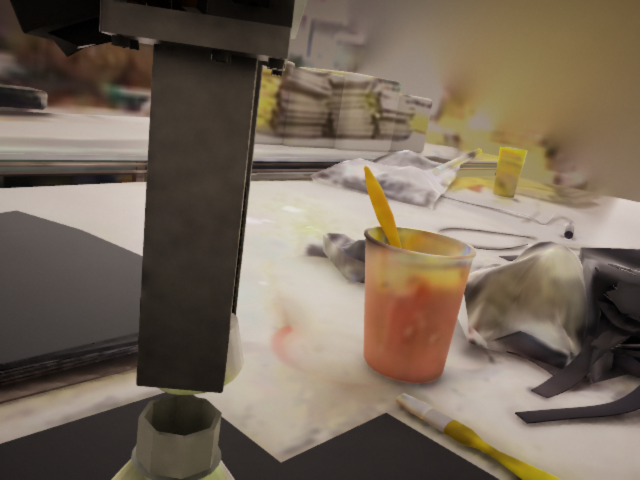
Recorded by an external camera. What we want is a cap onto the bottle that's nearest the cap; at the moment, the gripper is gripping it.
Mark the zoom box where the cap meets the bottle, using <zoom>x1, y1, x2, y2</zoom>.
<zoom>120, 310, 290, 480</zoom>
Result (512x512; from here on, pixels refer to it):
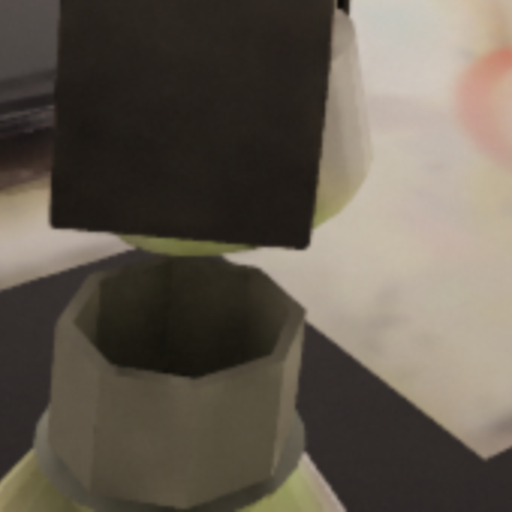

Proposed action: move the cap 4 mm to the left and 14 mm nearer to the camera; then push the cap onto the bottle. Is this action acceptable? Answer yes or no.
No. Tilt the cap's back end 12° to the right, pivoting on its lower end. Then make that move, and guide it straight on.
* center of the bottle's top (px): (185, 317)
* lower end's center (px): (235, 192)
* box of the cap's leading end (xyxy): [96, 133, 370, 261]
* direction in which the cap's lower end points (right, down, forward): [0.06, 0.97, 0.24]
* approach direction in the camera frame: [-0.14, 0.96, 0.24]
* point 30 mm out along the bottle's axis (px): (213, 28)
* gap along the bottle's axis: 6 mm
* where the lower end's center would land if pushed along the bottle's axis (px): (229, 244)
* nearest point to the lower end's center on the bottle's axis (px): (190, 261)
